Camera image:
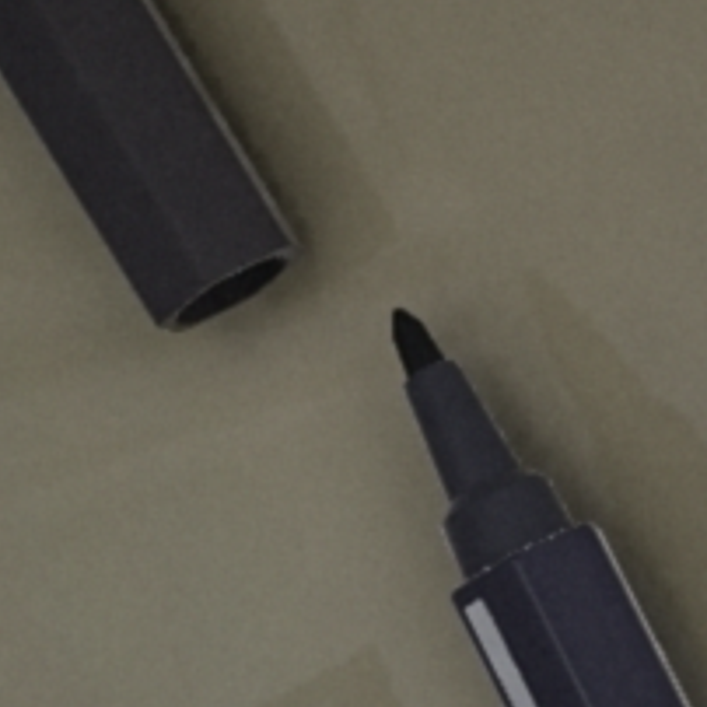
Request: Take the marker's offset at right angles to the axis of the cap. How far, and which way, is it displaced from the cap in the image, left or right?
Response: 8.3 mm right
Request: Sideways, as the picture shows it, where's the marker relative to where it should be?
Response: Too far right
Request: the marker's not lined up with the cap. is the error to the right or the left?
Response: to the right
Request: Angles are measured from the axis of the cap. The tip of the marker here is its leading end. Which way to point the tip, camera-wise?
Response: Toward the camera.
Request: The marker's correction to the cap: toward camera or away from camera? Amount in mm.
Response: Away from camera, 8.7 mm.
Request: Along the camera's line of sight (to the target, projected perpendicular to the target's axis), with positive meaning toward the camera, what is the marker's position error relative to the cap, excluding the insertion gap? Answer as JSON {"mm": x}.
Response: {"mm": 8.7}
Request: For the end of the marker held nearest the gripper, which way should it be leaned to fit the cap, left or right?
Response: right
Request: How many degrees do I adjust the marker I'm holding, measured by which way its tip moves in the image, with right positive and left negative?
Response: -5°
